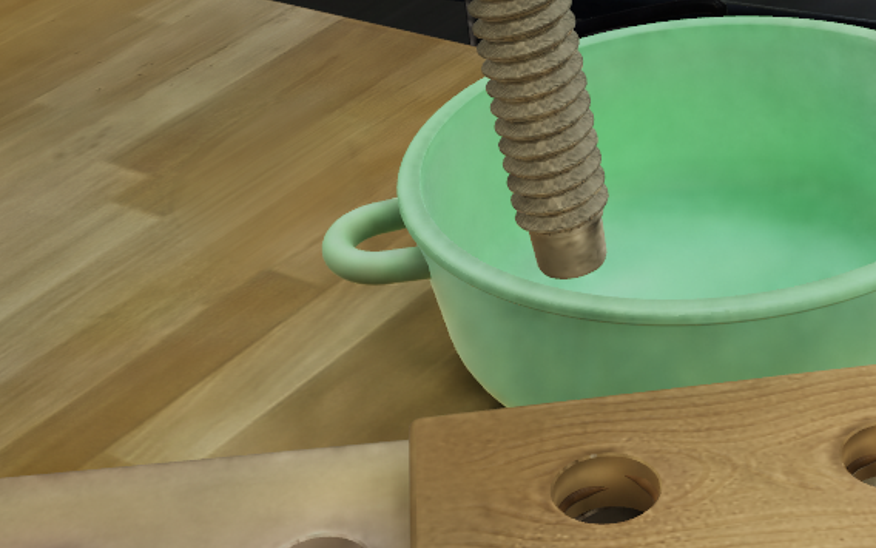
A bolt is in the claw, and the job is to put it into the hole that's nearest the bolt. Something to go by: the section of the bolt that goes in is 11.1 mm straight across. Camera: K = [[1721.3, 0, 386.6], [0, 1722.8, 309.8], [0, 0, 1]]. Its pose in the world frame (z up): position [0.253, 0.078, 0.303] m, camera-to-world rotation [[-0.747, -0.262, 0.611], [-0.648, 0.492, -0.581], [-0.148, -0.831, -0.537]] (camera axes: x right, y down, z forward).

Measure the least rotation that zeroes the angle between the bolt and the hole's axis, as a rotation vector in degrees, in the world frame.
[2, -5, 0]

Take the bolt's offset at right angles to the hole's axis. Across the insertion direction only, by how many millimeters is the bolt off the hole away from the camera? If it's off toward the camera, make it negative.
+5.2 mm

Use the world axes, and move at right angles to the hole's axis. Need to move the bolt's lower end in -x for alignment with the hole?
yes

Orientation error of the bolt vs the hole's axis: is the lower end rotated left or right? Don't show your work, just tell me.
right

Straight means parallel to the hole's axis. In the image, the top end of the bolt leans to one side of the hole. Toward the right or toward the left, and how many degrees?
Toward the left, 5°

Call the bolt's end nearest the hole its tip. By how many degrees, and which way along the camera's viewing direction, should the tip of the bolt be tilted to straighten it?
2° away from the camera

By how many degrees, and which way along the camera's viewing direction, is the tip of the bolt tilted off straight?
2° toward the camera

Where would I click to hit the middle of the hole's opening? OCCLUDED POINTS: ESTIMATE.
[605, 487]

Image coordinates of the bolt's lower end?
[573, 263]

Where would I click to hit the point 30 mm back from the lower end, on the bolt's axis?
[524, 34]

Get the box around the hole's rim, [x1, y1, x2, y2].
[552, 454, 659, 522]

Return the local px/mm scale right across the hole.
7.9

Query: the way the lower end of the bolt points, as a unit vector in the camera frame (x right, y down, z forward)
[0.23, 0.84, 0.49]

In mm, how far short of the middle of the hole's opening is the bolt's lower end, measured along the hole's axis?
30.5 mm

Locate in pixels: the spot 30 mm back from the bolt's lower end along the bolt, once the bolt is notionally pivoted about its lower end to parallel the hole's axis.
[548, 34]

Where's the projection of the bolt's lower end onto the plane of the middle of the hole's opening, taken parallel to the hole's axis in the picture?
[594, 462]
